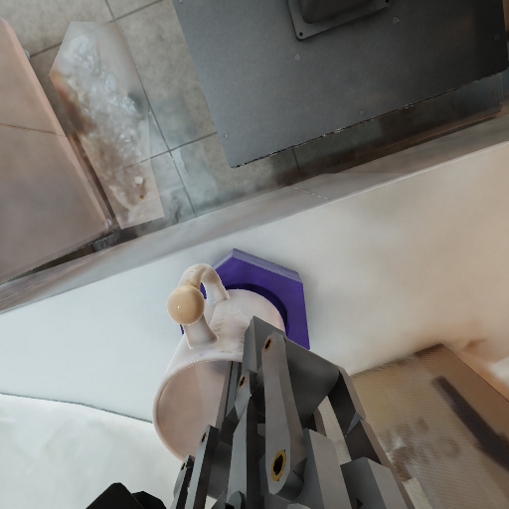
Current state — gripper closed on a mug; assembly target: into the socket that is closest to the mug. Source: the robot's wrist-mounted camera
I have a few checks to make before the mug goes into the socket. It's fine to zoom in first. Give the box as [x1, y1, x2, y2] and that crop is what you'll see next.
[150, 190, 360, 400]
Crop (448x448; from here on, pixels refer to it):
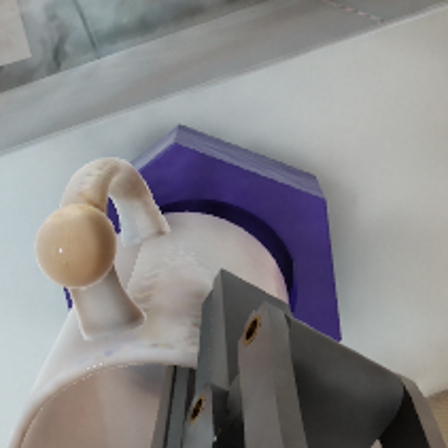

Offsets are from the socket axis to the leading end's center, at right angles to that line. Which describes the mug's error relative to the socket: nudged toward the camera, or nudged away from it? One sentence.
It's nudged toward the camera.

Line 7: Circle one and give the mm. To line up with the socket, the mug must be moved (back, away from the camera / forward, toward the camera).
Back, away from the camera, 3.8 mm
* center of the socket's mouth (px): [200, 290]
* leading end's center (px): [186, 302]
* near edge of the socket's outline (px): [208, 199]
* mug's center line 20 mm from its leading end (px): [182, 329]
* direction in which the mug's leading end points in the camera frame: [0.02, -0.26, 0.97]
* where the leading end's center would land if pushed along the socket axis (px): [189, 281]
